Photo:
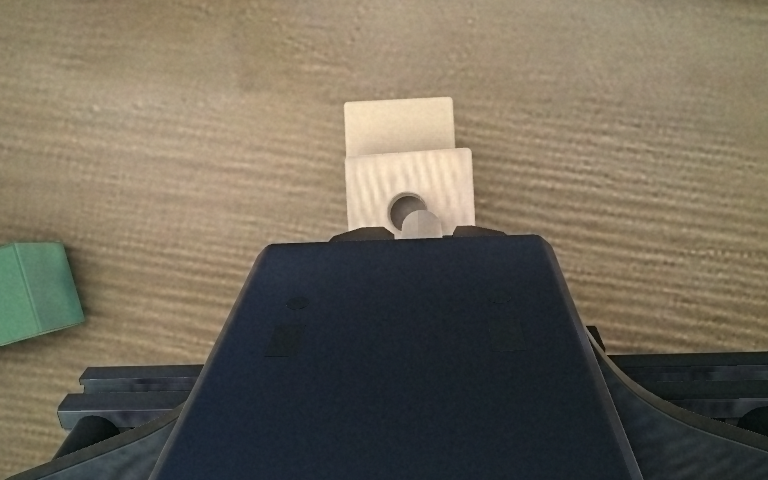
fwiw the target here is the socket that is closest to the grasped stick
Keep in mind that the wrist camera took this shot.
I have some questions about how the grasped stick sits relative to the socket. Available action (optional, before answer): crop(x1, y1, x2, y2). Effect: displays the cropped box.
crop(360, 160, 480, 280)
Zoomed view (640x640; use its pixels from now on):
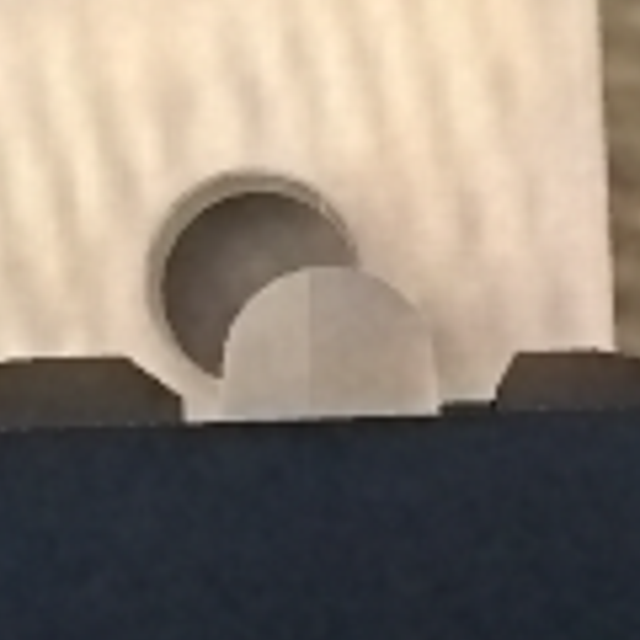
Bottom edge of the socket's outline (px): (254, 387)
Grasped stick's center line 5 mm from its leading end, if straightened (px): (328, 360)
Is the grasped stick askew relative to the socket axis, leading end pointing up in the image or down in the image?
Up
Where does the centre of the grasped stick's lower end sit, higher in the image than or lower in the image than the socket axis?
Lower
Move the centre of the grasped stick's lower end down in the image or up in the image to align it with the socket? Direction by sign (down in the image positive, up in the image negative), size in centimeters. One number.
-0.38
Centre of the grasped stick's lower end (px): (328, 362)
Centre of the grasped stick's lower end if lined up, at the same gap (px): (252, 276)
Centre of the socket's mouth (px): (254, 279)
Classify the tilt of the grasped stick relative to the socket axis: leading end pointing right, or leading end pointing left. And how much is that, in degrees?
0 degrees
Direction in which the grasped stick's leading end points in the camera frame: [0.05, -0.37, 0.93]
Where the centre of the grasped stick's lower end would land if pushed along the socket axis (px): (329, 363)
